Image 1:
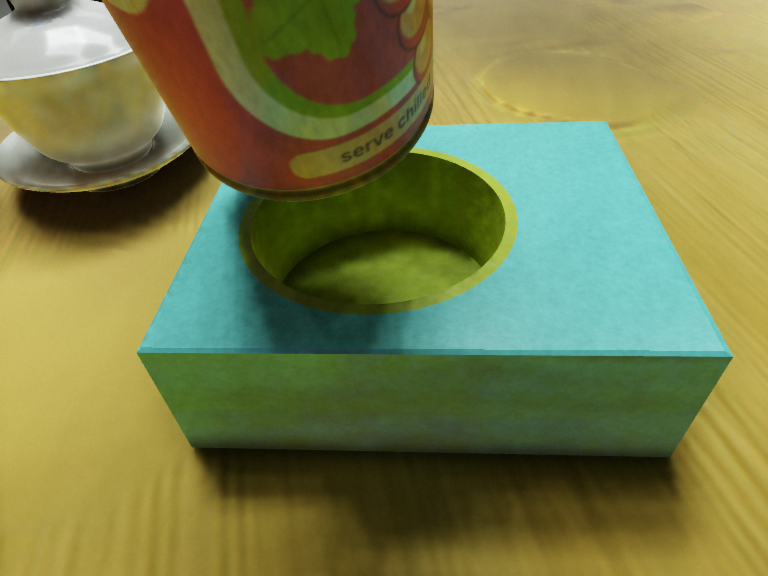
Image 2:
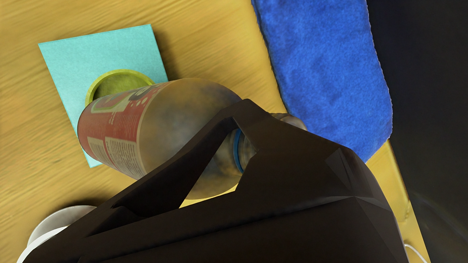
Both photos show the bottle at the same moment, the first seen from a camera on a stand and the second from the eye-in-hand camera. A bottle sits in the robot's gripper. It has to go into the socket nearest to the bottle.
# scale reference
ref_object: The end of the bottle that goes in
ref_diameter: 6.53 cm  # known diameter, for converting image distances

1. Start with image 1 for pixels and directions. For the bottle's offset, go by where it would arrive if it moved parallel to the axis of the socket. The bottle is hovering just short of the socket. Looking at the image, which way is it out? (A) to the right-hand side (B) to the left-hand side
B

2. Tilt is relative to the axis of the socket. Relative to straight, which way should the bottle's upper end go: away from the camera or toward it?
Its upper end should go away from the camera.

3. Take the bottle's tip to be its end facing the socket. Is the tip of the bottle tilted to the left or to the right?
The tip is tilted to the right.

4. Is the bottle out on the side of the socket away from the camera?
Yes
